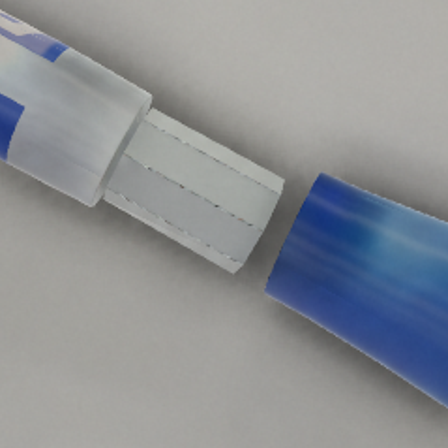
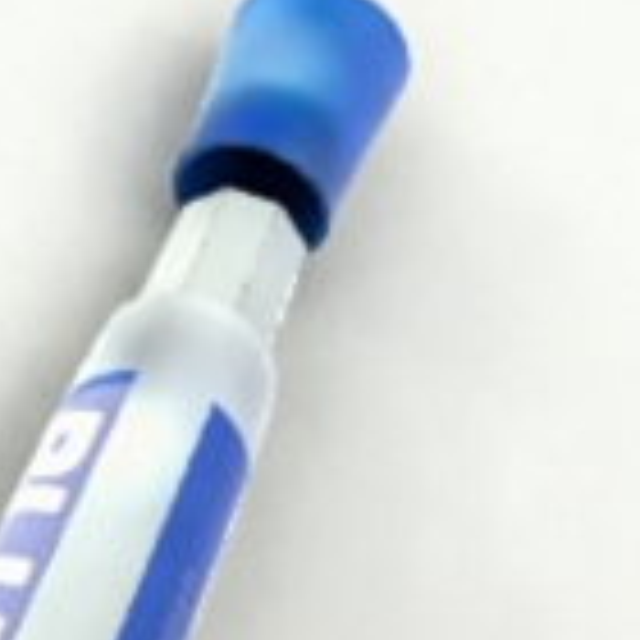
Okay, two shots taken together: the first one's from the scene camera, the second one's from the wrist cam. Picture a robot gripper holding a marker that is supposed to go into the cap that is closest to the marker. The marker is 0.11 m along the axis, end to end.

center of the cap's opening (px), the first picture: (293, 232)
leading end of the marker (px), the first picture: (259, 226)
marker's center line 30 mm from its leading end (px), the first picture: (46, 108)
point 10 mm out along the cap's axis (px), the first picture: (215, 193)
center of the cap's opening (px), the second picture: (250, 202)
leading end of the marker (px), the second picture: (239, 246)
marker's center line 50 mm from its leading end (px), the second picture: (80, 610)
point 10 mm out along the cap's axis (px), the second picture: (217, 275)
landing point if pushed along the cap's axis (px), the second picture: (251, 219)
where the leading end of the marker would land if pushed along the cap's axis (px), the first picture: (289, 242)
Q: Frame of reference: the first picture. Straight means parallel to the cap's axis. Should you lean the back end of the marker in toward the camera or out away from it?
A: away
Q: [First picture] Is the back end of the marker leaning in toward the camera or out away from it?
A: toward
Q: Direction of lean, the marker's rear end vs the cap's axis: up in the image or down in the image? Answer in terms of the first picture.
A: up
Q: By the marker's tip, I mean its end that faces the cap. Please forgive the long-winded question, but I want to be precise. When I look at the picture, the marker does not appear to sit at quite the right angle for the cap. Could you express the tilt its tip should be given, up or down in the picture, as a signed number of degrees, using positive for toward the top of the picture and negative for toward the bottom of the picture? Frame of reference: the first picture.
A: +2°
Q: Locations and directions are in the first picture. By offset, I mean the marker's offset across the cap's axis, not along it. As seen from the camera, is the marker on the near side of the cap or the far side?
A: far
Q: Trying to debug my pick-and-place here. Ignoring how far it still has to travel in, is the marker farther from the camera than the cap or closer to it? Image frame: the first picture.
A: Farther
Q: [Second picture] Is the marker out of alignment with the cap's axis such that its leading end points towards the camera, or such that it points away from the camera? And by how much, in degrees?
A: away, 11°
